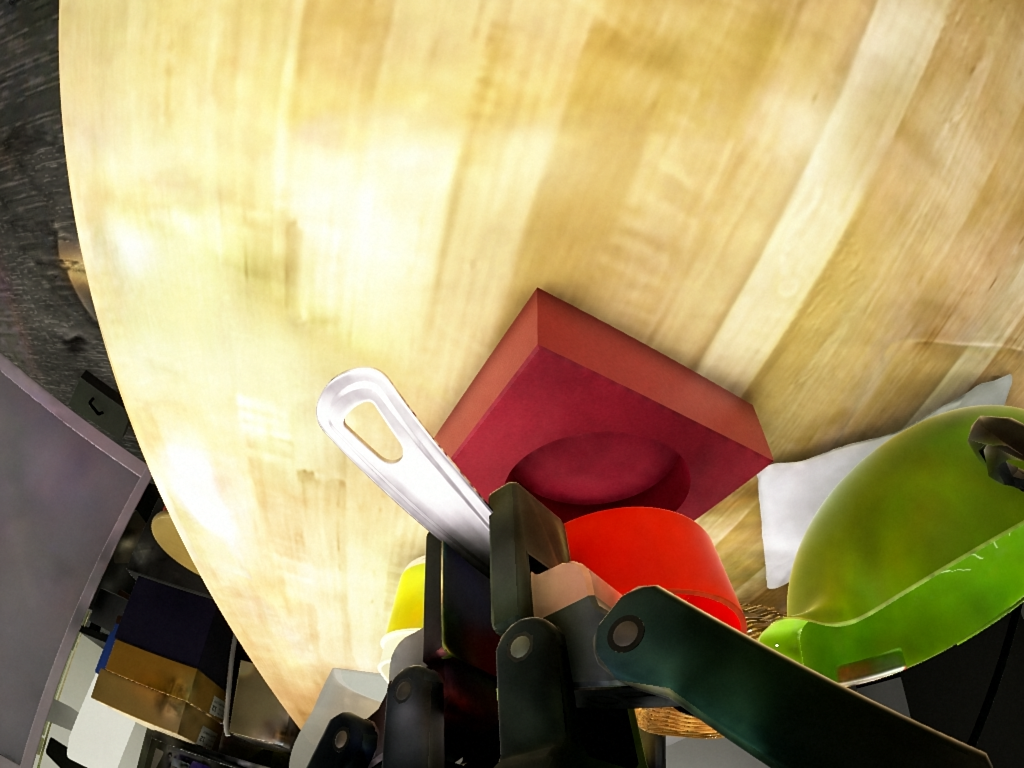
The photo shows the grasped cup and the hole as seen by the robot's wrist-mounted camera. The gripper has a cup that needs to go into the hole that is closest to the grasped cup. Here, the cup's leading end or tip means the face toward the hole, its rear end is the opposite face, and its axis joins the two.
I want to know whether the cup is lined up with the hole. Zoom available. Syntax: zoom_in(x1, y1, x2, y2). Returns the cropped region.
zoom_in(450, 250, 870, 670)
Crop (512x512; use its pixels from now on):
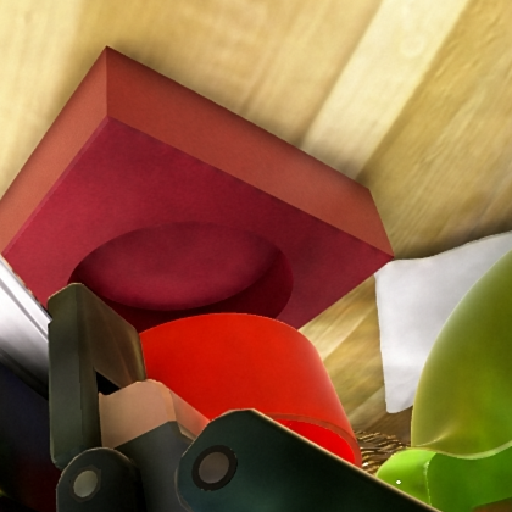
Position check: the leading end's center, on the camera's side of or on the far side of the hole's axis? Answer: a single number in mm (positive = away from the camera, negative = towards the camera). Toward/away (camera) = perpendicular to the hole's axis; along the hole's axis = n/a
-0.9
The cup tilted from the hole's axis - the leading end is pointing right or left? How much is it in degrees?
4° left
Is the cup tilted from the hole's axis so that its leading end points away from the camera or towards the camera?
Away
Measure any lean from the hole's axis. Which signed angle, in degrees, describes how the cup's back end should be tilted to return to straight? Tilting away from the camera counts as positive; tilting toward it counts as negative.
+11°
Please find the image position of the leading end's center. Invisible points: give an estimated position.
[201, 398]
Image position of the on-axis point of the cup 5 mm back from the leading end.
[204, 411]
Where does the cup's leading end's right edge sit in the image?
[320, 376]
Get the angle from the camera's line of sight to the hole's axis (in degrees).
55
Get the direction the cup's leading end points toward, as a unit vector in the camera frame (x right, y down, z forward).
[0.00, -0.51, 0.86]
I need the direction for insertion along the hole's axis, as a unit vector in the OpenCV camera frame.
[0.04, -0.67, 0.74]
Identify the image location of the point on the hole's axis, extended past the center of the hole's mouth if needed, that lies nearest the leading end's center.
[188, 400]
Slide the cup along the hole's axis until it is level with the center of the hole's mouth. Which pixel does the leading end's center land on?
[192, 295]
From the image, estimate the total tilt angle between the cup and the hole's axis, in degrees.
12
